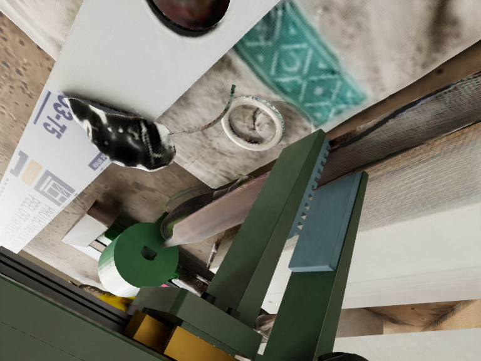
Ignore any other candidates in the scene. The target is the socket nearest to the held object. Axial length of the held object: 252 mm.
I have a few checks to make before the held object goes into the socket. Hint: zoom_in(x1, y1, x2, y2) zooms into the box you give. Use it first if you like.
zoom_in(110, 200, 210, 300)
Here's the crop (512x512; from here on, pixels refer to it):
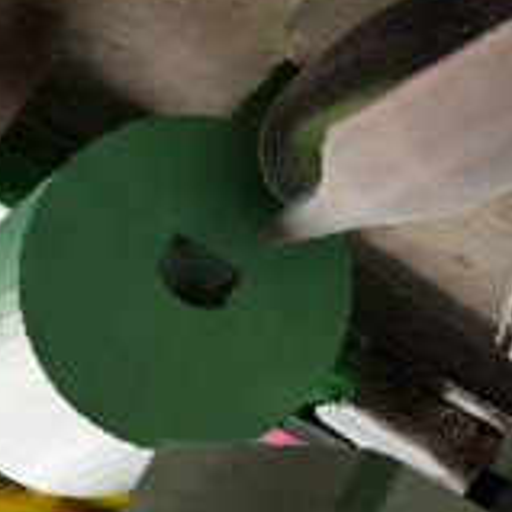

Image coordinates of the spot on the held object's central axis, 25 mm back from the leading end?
(323, 211)

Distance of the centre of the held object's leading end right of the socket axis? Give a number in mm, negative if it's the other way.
+3.9

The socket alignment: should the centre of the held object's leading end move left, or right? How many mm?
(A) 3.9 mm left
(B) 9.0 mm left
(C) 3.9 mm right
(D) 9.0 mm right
A

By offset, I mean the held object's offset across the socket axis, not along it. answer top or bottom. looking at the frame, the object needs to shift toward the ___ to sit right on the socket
bottom

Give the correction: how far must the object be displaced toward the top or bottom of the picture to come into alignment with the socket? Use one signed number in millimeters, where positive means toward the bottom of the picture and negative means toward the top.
+2.6 mm

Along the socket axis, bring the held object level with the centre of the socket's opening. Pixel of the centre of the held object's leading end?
(220, 265)

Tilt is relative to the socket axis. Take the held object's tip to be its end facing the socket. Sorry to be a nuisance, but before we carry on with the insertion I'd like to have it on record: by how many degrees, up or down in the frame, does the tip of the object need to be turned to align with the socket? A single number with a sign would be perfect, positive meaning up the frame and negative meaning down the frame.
-5°

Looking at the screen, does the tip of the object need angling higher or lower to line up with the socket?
Lower

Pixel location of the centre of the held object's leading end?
(262, 239)

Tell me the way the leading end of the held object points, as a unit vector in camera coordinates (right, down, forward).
[-0.57, 0.33, 0.75]

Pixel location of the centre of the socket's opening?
(196, 276)

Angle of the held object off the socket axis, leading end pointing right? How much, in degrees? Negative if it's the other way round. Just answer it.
+1

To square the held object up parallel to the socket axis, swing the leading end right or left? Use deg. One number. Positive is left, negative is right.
+1
